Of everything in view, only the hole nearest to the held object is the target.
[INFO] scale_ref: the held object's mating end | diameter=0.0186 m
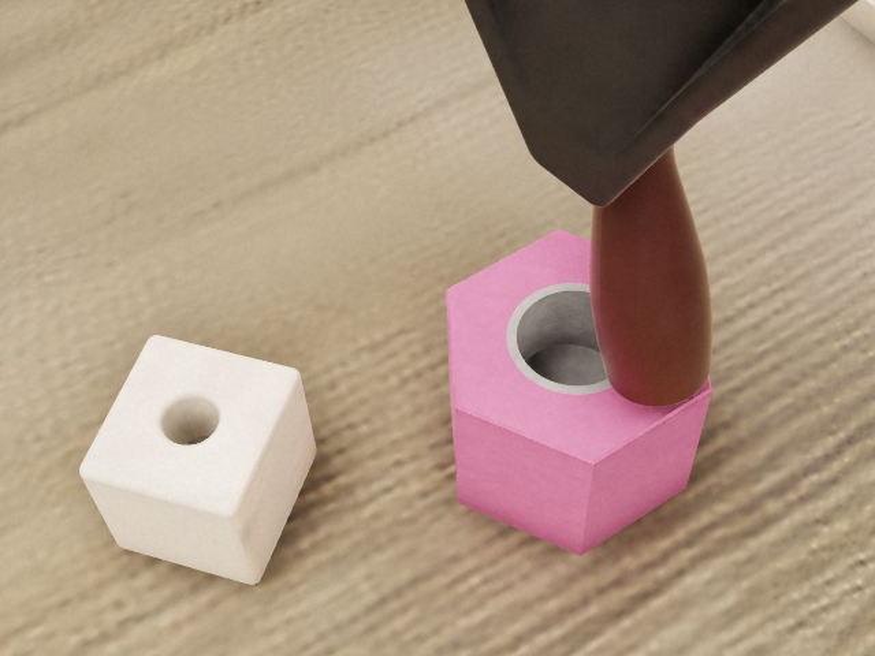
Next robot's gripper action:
Tilt the held object's top 9.7° right and 3.3° toward the camera, pivoting on its leading end. Move the held object 14.4 mm left and 4.8 mm away from the camera. Then guide it straight in.
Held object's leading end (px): [657, 367]
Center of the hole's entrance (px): [574, 336]
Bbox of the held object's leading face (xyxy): [605, 327, 711, 409]
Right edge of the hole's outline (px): [633, 345]
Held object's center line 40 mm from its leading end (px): [643, 193]
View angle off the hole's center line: 35.6°
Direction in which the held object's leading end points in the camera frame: [0.18, 0.65, 0.74]
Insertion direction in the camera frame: [0.03, 0.58, 0.81]
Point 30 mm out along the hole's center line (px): [586, 222]
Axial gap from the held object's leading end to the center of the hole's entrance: 1.5 mm
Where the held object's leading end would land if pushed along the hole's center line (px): [656, 372]
